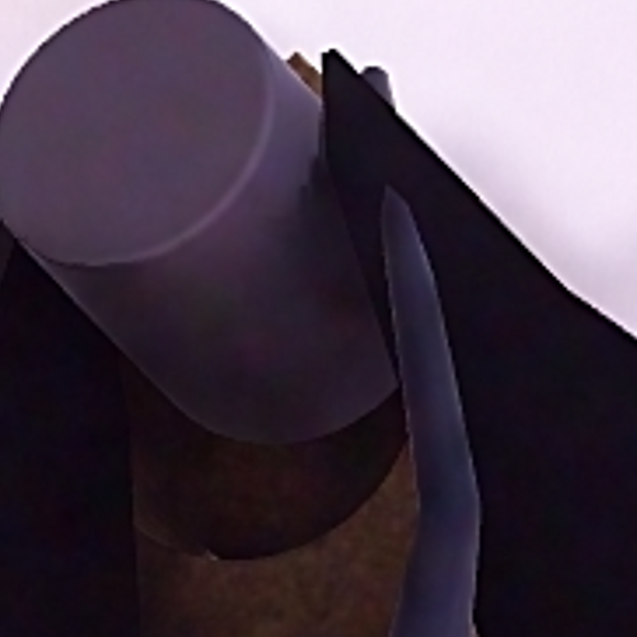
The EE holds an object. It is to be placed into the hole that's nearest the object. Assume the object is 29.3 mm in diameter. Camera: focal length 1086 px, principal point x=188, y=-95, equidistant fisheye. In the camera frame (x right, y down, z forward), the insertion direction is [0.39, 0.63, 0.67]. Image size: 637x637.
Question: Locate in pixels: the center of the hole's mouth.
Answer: x=242, y=387
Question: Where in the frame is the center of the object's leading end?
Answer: x=284, y=291
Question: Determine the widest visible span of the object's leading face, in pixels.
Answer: 315
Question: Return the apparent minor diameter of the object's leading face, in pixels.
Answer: 276
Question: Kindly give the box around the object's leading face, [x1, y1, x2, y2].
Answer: [140, 151, 440, 443]
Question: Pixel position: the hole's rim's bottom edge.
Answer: x=246, y=560
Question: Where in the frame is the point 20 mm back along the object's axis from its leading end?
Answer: x=203, y=206
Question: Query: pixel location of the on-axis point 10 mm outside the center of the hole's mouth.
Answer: x=202, y=355
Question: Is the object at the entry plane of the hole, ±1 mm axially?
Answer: No
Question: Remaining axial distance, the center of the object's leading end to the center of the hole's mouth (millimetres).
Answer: 3.1 mm
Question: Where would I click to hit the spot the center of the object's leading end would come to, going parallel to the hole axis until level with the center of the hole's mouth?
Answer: x=294, y=302
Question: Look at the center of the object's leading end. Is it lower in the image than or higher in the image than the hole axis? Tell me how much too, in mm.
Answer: 7.8 mm higher
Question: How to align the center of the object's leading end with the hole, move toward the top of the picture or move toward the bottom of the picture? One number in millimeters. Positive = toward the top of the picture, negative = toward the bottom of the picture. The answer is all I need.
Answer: -7.8
